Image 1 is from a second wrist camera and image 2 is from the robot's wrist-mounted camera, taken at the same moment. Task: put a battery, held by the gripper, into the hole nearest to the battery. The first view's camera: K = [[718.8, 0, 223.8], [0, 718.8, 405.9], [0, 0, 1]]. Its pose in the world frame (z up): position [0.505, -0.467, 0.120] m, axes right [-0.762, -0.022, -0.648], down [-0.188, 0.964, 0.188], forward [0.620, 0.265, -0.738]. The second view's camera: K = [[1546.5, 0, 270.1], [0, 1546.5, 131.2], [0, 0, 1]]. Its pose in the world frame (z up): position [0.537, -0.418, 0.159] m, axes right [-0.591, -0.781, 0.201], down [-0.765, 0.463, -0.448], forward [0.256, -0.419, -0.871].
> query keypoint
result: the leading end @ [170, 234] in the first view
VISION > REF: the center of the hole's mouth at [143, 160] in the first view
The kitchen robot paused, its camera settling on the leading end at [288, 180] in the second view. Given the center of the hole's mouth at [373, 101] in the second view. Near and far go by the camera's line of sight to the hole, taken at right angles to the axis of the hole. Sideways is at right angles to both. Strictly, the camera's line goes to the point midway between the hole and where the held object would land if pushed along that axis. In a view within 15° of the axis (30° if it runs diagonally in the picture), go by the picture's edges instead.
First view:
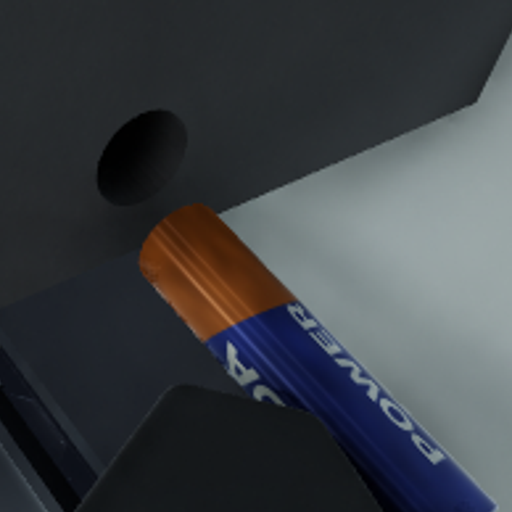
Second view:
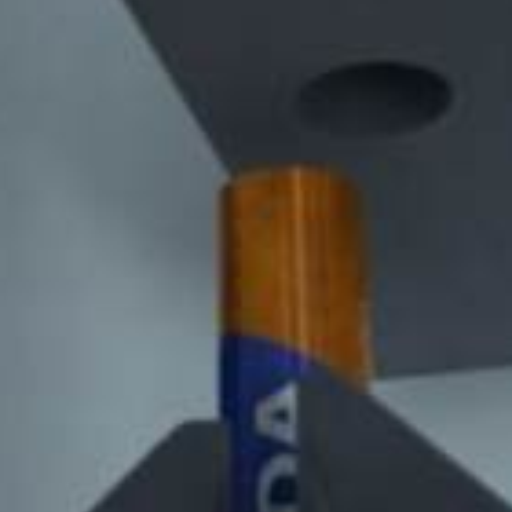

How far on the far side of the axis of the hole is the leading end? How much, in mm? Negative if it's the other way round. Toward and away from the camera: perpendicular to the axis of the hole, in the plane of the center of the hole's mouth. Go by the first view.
5.6
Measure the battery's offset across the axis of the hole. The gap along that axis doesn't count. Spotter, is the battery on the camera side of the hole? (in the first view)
No
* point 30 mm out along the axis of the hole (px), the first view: [332, 354]
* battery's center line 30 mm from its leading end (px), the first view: [351, 431]
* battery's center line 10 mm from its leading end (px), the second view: [292, 313]
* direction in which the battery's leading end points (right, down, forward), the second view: [-0.02, -0.89, 0.45]
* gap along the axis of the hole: 5.1 mm
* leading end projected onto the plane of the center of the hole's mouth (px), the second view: [285, 116]
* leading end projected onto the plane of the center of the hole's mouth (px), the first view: [143, 206]
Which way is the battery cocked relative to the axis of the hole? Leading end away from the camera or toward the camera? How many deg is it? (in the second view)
away, 0.1 deg
